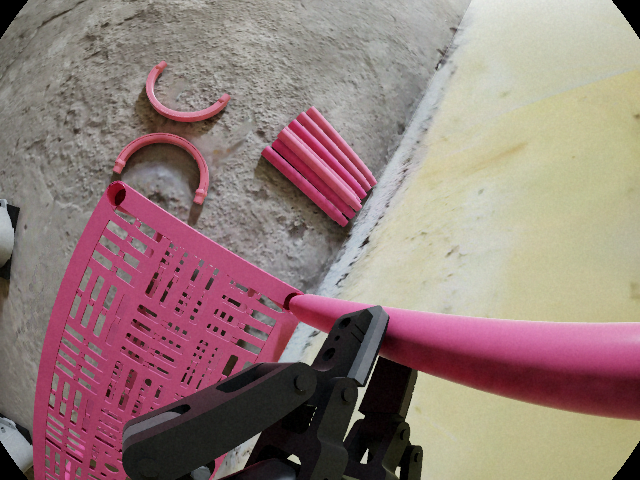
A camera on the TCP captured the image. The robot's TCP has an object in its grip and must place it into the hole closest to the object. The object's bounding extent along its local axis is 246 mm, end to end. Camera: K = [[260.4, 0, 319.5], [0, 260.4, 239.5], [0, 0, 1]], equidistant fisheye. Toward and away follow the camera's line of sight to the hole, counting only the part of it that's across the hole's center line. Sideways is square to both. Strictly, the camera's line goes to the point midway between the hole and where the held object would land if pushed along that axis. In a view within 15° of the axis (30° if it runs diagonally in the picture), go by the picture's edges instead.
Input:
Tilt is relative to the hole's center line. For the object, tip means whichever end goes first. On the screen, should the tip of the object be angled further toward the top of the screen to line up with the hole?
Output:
Yes
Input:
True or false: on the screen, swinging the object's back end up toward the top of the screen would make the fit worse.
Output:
True
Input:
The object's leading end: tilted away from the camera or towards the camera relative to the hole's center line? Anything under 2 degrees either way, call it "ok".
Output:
ok
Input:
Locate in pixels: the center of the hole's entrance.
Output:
(294, 303)
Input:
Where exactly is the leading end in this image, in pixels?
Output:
(298, 305)
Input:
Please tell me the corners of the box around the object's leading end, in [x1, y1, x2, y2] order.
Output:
[288, 295, 307, 314]
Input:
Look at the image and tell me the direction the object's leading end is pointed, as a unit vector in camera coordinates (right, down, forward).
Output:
[-0.42, 0.12, 0.90]
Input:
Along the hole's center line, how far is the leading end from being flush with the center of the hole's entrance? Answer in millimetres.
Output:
Hard to tell from this far: about 0 to 23 mm. A closer look would settle it.
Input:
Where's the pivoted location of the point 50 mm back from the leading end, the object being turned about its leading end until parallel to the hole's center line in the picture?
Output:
(317, 316)
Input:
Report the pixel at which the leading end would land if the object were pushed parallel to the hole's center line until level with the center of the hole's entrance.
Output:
(295, 303)
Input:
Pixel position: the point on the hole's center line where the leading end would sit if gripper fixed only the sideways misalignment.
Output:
(297, 305)
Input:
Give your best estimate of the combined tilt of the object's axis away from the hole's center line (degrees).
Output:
4 degrees
